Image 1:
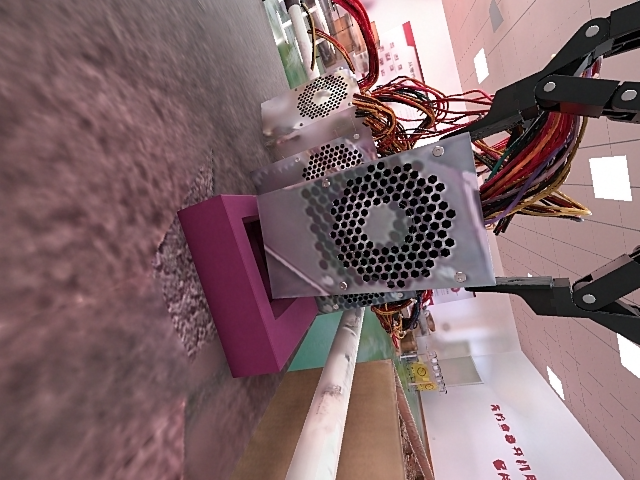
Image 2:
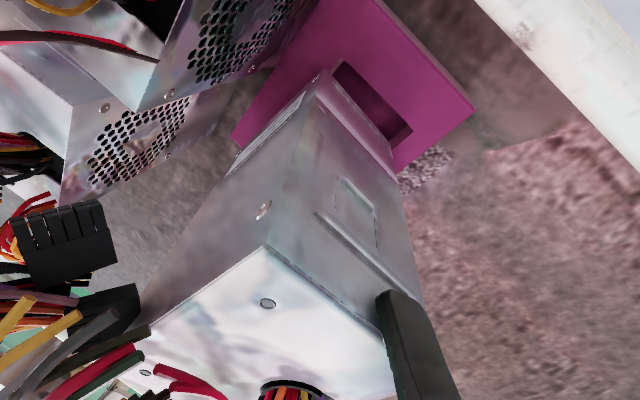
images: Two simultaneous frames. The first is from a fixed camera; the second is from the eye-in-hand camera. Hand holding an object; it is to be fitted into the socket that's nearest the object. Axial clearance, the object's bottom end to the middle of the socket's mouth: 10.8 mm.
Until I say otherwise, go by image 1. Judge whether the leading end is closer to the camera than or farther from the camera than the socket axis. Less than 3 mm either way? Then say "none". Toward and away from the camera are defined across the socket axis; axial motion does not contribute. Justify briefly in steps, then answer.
Image 1: leading end at (286, 244), socket at (276, 260)
Image 2: leading end at (311, 146), socket at (334, 139)
Let g be the gap along the axis, d the offset away from image 1's camera, and s the offset downward in image 1
s ≈ -11.3 mm
In image 1 it looks 13.0 mm out along the axis: 0.89 g + 0.46 d + 0.01 s = 13.0
In image 2 it looks -10.0 mm across the axis (right is positive): -0.98 d + 0.21 s = -10.0
Solving: g = 10.7 mm, d = 7.8 mm
Final answer: Farther
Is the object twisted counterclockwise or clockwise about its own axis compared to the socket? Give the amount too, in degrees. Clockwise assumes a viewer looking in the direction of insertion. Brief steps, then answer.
Across its leading end, its midline runs from (279, 199) to (294, 289)
Matched to the socket, that would run from (276, 199) to (297, 287)
So it's rolled about 7° clockwise
Final answer: Clockwise, 7°
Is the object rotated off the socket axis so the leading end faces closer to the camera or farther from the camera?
Farther
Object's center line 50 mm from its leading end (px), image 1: (336, 235)
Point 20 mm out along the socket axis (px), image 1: (296, 254)
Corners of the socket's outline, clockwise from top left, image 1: (241, 217), (276, 212), (302, 292), (275, 321)
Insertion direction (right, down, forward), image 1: [-0.92, 0.26, 0.29]
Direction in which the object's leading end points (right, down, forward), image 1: [-0.87, 0.15, 0.47]
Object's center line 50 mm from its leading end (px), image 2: (301, 186)
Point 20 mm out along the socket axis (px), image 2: (327, 150)
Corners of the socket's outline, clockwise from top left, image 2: (341, 56), (414, 130), (330, 203), (268, 147)
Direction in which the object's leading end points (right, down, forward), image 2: [0.09, -0.58, 0.81]
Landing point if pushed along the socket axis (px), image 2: (316, 141)
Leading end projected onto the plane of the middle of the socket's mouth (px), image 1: (276, 247)
